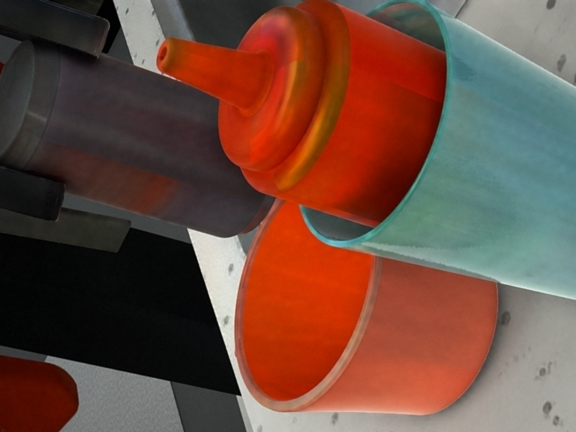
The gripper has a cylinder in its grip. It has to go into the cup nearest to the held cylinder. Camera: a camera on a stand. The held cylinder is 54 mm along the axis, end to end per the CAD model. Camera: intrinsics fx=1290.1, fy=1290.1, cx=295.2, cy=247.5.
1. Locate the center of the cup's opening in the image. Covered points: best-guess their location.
(300, 284)
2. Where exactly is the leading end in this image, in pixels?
(254, 178)
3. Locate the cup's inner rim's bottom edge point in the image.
(265, 396)
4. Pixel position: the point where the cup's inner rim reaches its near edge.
(361, 306)
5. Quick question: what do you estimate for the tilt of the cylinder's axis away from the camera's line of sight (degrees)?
62°
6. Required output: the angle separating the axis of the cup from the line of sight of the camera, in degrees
59°
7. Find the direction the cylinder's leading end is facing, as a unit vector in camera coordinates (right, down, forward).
[0.83, 0.24, 0.50]
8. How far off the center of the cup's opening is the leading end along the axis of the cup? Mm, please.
28.5 mm
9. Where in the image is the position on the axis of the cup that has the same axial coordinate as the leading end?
(191, 253)
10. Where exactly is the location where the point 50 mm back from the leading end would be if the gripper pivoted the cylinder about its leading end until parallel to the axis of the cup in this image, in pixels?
(27, 103)
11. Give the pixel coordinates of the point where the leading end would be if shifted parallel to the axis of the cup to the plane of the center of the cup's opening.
(365, 214)
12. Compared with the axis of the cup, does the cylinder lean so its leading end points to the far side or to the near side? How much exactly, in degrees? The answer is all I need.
0°
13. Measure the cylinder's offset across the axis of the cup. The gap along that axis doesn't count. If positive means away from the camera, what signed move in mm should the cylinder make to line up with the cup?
+17.8 mm
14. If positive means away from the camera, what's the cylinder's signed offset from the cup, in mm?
-17.8 mm
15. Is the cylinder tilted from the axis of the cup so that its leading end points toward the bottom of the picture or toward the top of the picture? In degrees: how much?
0°
